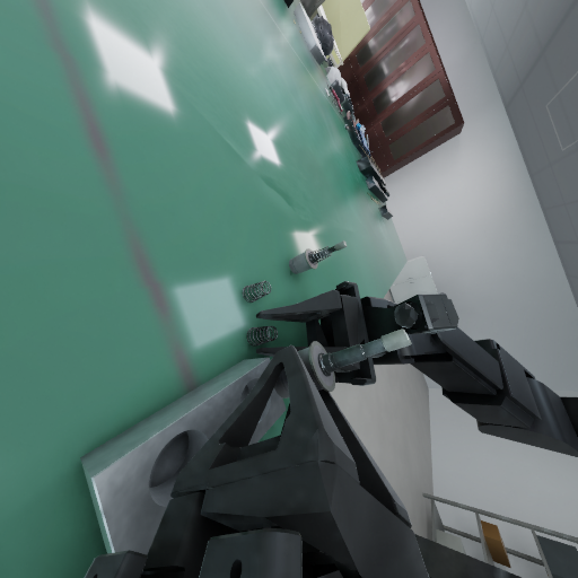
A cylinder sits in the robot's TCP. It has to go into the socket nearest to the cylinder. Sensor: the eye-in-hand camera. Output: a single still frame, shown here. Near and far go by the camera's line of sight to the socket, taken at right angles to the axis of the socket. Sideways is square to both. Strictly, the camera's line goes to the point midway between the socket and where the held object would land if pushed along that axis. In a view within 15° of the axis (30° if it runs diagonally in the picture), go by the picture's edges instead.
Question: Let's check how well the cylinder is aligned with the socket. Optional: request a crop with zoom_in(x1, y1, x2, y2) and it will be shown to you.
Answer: zoom_in(230, 230, 460, 460)
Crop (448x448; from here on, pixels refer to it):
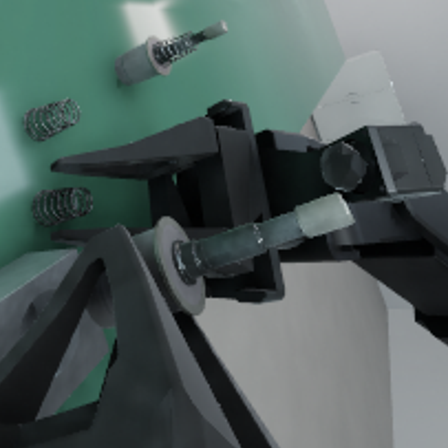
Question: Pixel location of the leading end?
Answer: [101, 290]
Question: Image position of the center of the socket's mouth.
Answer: [51, 332]
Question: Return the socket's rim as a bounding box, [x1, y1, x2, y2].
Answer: [19, 289, 79, 379]
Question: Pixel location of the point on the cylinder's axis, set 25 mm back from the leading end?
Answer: [162, 269]
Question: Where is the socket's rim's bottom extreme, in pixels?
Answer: [47, 379]
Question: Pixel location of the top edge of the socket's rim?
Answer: [55, 288]
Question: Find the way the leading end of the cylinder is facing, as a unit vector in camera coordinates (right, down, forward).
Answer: [-0.81, 0.44, 0.37]
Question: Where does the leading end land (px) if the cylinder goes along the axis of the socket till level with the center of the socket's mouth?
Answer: [57, 290]
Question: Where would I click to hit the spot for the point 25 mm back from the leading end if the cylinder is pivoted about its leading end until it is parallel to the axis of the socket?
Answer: [159, 289]
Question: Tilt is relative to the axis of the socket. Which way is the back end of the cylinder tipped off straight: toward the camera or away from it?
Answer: The back end is tipped away from the camera.
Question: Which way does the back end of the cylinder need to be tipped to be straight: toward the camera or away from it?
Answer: The back end needs to be tipped toward the camera.
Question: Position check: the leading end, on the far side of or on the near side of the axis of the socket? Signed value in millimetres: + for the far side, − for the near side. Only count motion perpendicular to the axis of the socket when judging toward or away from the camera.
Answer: 0.7
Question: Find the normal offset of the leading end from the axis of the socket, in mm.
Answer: 14.0
